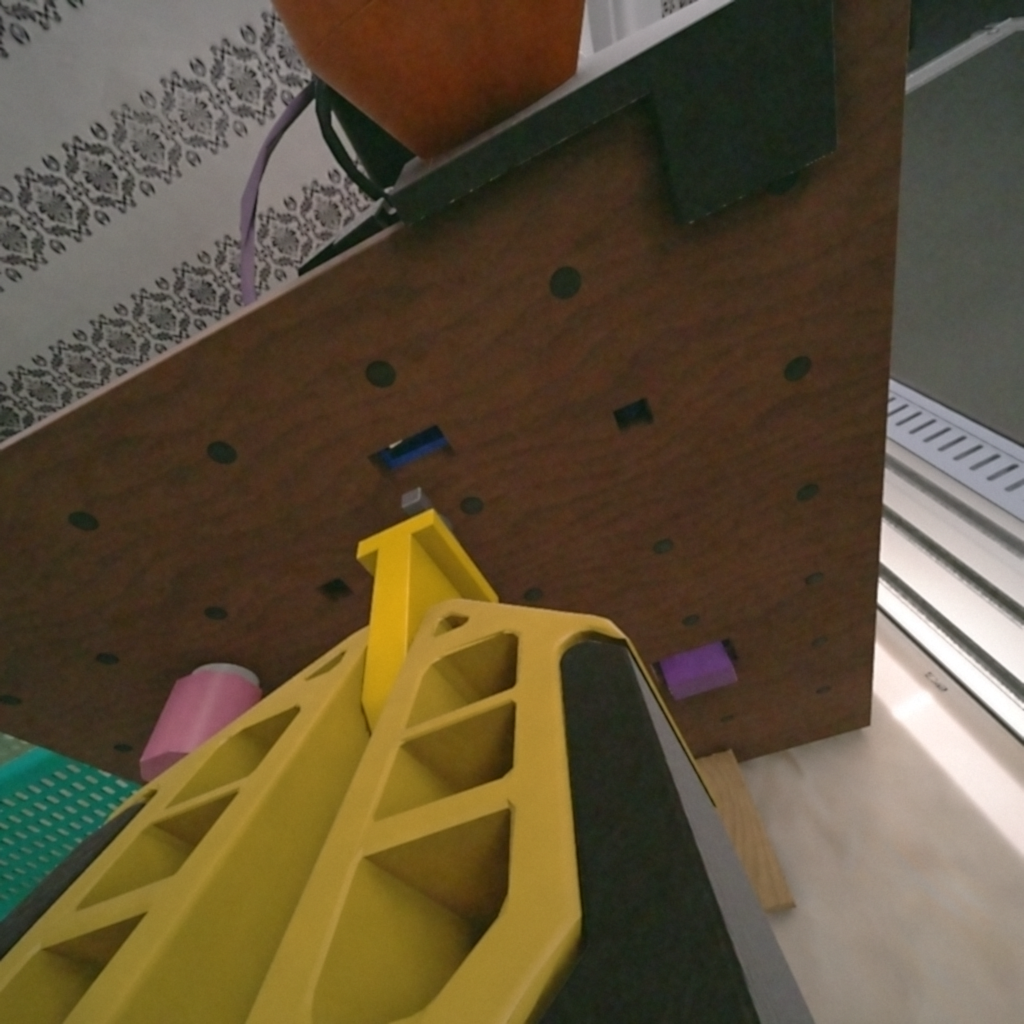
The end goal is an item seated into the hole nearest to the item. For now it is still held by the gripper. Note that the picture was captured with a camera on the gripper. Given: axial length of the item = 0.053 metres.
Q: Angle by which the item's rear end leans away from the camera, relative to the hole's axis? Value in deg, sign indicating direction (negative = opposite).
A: -4
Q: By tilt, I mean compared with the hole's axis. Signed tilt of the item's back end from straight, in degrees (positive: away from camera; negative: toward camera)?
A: -4°
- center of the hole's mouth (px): [411, 455]
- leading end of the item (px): [432, 519]
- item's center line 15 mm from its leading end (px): [432, 572]
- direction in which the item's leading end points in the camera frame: [-0.12, -0.60, 0.79]
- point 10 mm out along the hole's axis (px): [410, 483]
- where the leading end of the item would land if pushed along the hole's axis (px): [432, 454]
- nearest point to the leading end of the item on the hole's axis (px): [408, 520]
